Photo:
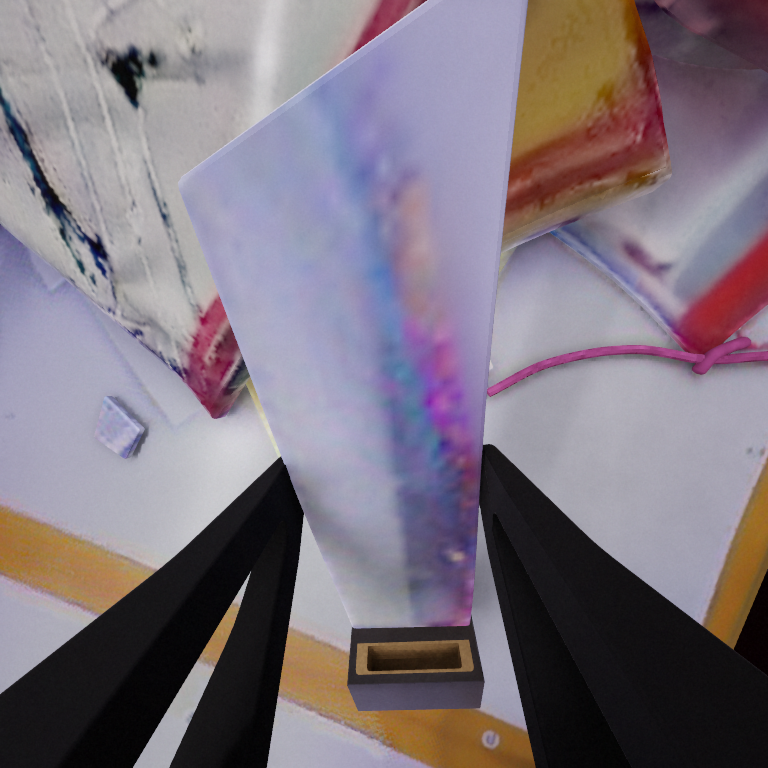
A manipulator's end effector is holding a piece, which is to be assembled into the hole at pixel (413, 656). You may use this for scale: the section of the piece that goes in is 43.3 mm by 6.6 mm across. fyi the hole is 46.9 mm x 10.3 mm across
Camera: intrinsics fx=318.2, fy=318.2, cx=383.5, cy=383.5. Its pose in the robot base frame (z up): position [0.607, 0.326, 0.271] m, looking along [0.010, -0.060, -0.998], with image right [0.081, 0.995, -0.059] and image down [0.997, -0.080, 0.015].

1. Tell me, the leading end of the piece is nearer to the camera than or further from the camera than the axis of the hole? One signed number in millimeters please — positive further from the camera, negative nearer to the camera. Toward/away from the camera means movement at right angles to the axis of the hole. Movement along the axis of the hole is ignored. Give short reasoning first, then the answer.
Leading end at (410, 617), hole at (413, 656)
Gap along the axis ≈ 67.3 mm
Pushed straight in, it lands at (418, 685)
Its miss has a component of 29.2 px nearer to the camera
Scale that way ≈ 2.64 px/mm
Offset = 29.2 / 2.64 = 11.1 mm
Answer: -11.1
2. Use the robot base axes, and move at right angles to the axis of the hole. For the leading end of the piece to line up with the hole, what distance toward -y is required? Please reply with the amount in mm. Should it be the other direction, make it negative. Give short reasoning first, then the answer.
Move to the right ≈ -0.6 mm, along [-0.04, 1.00, -0.07]
Move further from the camera ≈ 11.1 mm, along [-0.50, -0.08, -0.86]
y: -0.6 × 1.0 + 11.1 × -0.08 = -1.5 mm
Answer: 1.5
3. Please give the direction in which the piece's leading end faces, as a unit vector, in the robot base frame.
[0.86, -0.01, -0.51]
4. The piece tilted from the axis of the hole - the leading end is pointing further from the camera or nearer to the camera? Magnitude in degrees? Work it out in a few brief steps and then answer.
If it were straight, the piece would be seen about 23° from end-on
It's seen about 22° from end-on
Its tail end leans 23 - 22 = 1° nearer to the camera, so its leading end points further from the camera
Answer: 1° further
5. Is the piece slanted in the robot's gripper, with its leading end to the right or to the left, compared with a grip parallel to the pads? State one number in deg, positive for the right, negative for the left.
0
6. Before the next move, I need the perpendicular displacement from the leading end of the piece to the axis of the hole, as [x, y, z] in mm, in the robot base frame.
[-5.5, -1.5, -9.5]
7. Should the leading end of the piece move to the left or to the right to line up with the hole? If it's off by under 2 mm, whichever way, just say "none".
none
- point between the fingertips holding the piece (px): (387, 464)
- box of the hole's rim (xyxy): [366, 642, 462, 671]
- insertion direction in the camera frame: [0.10, 0.85, 0.51]
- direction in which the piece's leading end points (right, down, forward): [0.09, 0.85, 0.52]
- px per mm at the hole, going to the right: 2.0
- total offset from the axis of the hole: 11.1 mm
